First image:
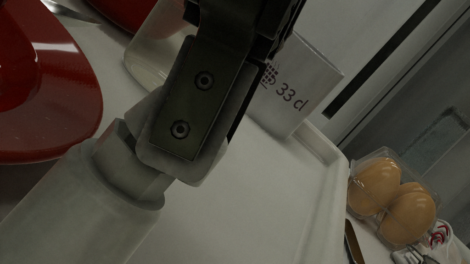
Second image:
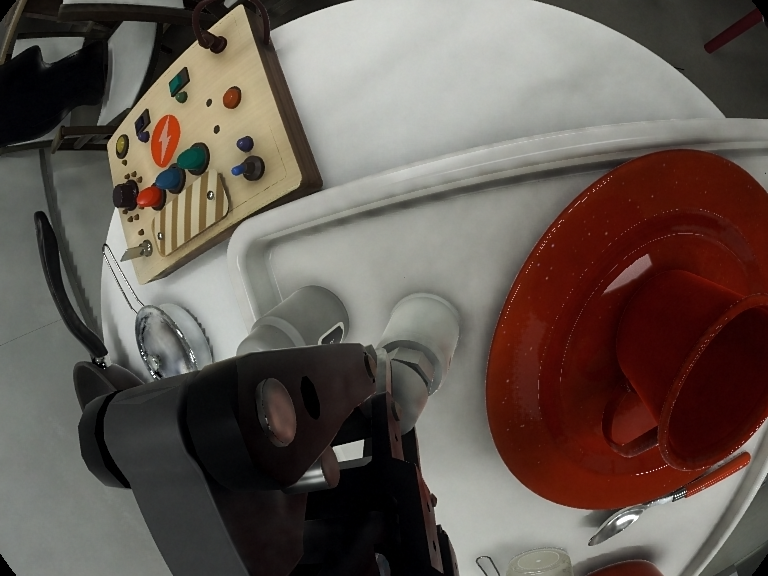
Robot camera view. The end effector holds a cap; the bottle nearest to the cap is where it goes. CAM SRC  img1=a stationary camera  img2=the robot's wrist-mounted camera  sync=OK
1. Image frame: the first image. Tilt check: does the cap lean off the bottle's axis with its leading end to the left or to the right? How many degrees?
left, 4 deg

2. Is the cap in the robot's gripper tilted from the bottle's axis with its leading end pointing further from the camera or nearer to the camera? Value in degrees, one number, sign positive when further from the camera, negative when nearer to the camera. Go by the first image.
-4

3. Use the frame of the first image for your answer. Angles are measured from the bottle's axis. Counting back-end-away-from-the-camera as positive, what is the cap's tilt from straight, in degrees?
4 degrees
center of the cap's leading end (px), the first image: (163, 148)
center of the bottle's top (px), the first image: (147, 146)
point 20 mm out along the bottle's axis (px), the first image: (187, 98)
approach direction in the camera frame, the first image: [-0.64, 0.73, 0.24]
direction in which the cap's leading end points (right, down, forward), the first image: [-0.70, 0.69, 0.16]
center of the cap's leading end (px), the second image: (390, 391)
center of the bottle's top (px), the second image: (401, 385)
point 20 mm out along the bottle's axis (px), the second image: (389, 413)
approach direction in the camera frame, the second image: [0.27, -0.26, 0.93]
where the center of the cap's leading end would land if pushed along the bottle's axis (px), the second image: (391, 387)
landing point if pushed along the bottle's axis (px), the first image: (157, 155)
